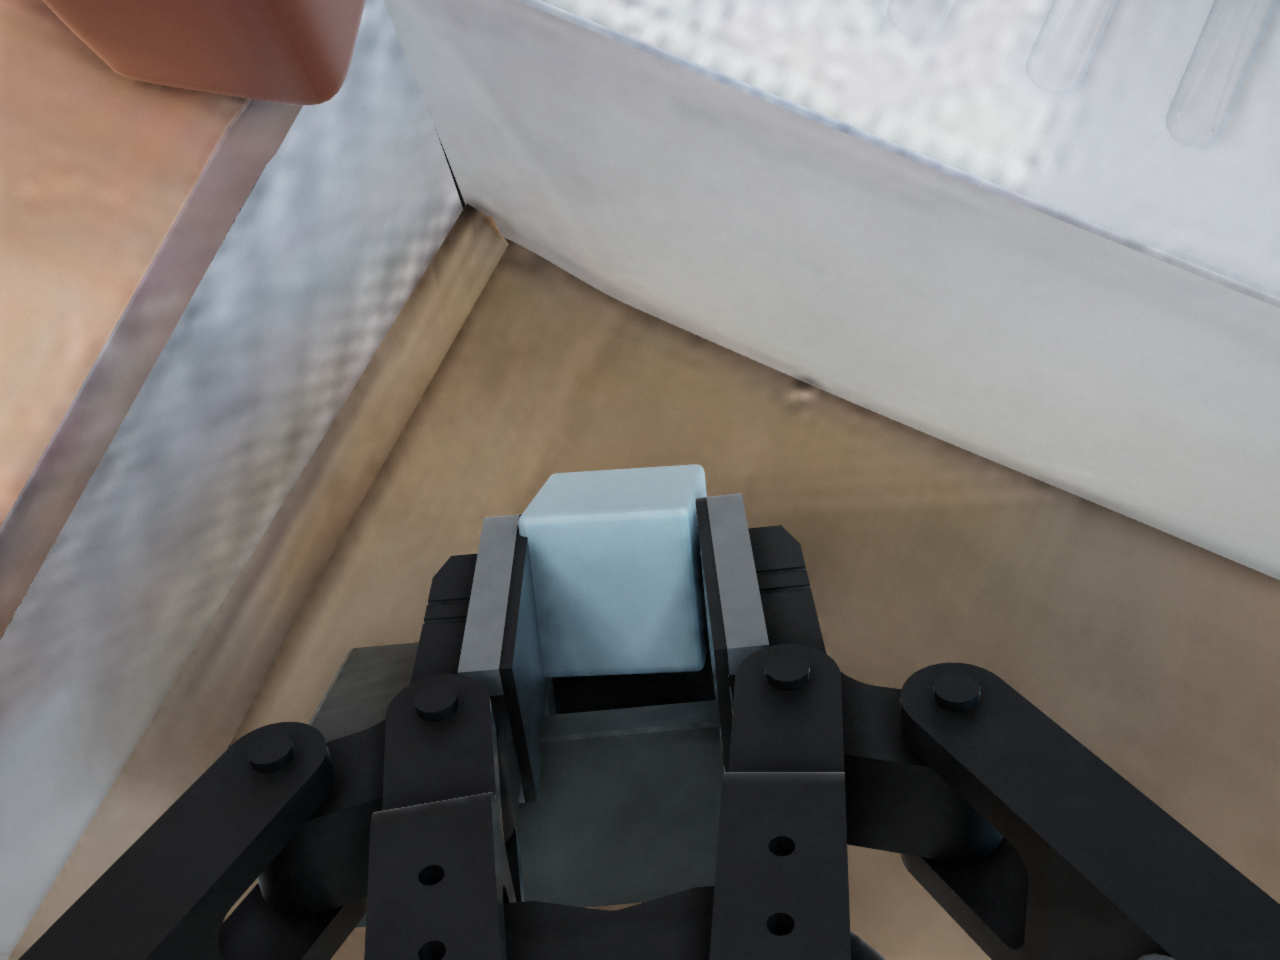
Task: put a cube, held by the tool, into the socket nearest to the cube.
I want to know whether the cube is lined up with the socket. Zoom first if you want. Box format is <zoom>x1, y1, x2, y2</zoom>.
<zoom>430, 430, 810, 810</zoom>
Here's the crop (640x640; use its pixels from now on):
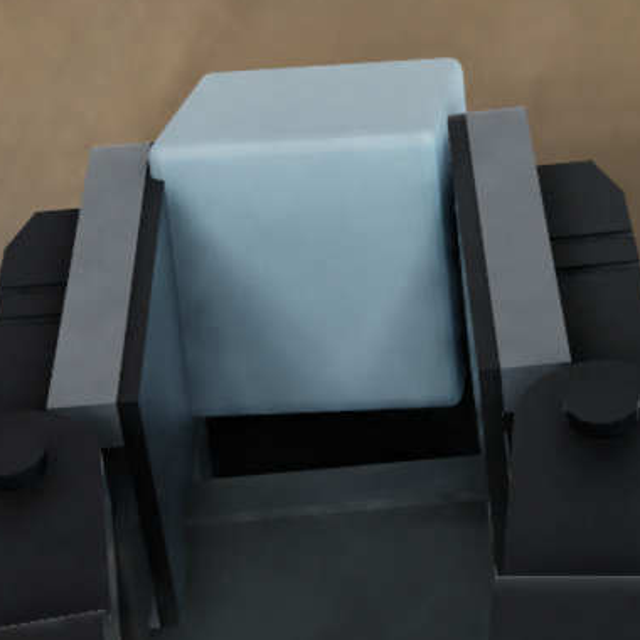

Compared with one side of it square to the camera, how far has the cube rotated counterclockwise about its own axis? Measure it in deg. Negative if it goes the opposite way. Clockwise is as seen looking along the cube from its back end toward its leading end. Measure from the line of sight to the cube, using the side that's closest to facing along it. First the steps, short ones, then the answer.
Across its leading end, its midline runs from (206, 367) to (474, 355)
Square to the camera, that would run from (203, 376) to (474, 346)
So it's rolled about 10° clockwise
Final answer: -10

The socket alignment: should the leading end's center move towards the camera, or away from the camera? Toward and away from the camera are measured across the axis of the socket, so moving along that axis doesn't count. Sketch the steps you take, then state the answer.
Leading end at (339, 361), socket at (340, 405)
Gap along the axis ≈ 2.8 mm
Pushed straight in, it lands at (342, 390)
Its miss has a component of 14.3 px away from the camera
Scale that way ≈ 4.33 px/mm
Offset = 14.3 / 4.33 = 3.3 mm
Final answer: towards

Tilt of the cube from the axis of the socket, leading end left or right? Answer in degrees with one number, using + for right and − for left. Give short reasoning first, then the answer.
Leading end at (339, 361)
20 mm back along its center line: (315, 144)
If it were straight, that would be at (316, 143)
The difference has a component of 0.7 px left
At about 11.66 px/mm, that's 0.7 / 11.66 = 0.1 mm
Its back end leans asin(0.1 / 20) = 0° that way
Final answer: 0

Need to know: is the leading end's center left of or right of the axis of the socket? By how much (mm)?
right, 0.3 mm

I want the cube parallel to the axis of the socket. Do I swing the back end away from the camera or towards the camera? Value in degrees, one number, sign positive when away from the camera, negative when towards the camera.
0

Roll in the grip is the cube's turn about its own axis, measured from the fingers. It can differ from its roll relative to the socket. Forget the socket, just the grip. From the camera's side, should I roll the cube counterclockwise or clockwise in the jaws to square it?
counterclockwise

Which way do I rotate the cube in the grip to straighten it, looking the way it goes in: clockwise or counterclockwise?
counterclockwise

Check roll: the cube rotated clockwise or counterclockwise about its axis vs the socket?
clockwise

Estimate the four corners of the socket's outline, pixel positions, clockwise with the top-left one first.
(200, 363), (482, 337), (501, 452), (180, 482)

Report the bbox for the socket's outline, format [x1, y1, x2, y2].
[180, 337, 501, 482]

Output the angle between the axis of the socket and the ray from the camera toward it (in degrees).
68°
